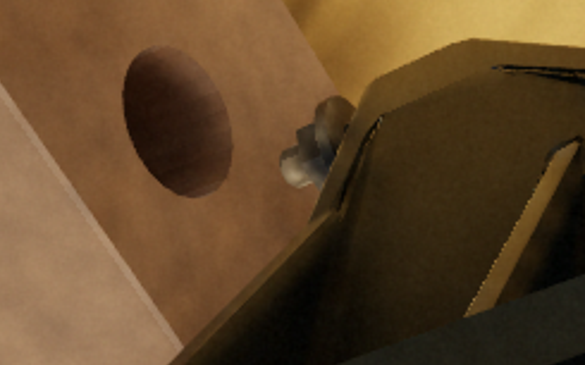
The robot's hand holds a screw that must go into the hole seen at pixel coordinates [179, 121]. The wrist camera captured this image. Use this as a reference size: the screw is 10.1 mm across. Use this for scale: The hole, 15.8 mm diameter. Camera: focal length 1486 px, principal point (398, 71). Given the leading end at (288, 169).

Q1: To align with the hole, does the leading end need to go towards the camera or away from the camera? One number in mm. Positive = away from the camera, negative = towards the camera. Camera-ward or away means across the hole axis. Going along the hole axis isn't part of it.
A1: -6.0
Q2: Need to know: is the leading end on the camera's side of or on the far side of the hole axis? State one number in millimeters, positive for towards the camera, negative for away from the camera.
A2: -6.0
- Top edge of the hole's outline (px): (152, 45)
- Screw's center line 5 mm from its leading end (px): (330, 152)
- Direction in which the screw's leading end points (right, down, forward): [-0.86, 0.36, 0.36]
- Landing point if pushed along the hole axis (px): (242, 185)
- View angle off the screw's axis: 63 deg
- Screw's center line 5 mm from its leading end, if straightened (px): (327, 156)
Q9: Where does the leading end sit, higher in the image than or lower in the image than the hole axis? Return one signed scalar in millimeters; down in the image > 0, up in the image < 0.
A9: 8.3
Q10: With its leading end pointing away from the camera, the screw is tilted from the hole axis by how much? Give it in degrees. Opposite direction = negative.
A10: -9
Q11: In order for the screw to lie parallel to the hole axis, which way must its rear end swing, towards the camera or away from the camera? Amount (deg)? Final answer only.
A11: 9 deg towards
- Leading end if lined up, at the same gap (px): (225, 103)
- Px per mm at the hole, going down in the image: 10.1
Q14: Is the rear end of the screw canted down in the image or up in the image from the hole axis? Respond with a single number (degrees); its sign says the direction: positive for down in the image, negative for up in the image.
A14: -2
